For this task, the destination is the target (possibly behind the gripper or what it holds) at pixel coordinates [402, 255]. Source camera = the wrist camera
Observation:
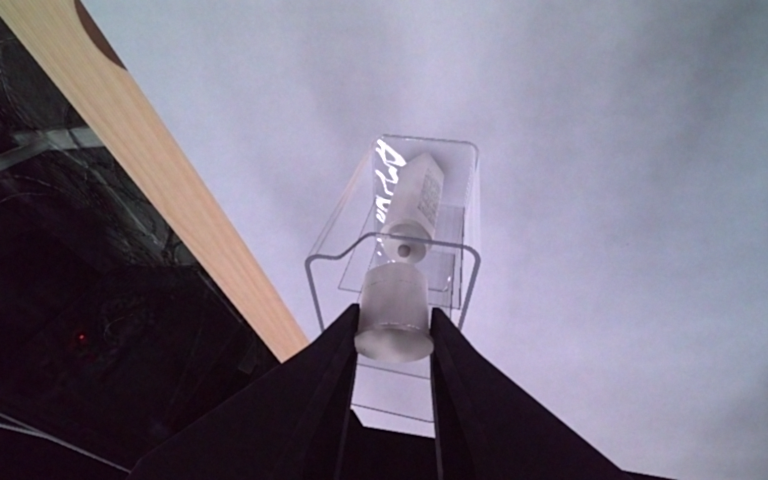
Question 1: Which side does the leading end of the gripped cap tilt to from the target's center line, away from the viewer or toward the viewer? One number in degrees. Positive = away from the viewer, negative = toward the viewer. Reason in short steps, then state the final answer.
If it were straight, the gripped cap would be seen about 50° from end-on
It's seen about 55° from end-on
Its rear end leans 55 - 50 = 5° away from the viewer, so its leading end points toward the viewer
Answer: -5
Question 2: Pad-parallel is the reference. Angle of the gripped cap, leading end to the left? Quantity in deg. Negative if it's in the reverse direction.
0
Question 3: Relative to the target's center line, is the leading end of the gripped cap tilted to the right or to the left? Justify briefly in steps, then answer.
Leading end at (395, 281)
20 mm back along its center line: (393, 329)
If it were straight, that would be at (384, 325)
The difference has a component of 9.9 px to the right
At about 2.96 px/mm, that's 9.9 / 2.96 = 3.3 mm
Its rear end leans asin(3.3 / 20) = 9° that way, so its leading end points to the left
Answer: Left
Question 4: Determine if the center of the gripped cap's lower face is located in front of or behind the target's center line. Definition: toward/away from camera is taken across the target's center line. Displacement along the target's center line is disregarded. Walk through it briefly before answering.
Leading end at (395, 281), target at (402, 255)
Gap along the axis ≈ 17.6 mm
Pushed straight on, it lands at (403, 249)
Its miss has a component of 5.2 px toward the viewer
Scale that way ≈ 1.66 px/mm
Offset = 5.2 / 1.66 = 3.1 mm
Answer: In front
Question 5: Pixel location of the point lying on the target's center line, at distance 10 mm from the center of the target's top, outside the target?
(398, 272)
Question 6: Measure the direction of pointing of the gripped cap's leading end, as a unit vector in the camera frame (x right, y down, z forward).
[0.06, -0.74, 0.67]
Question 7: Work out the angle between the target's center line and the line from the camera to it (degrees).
45 degrees
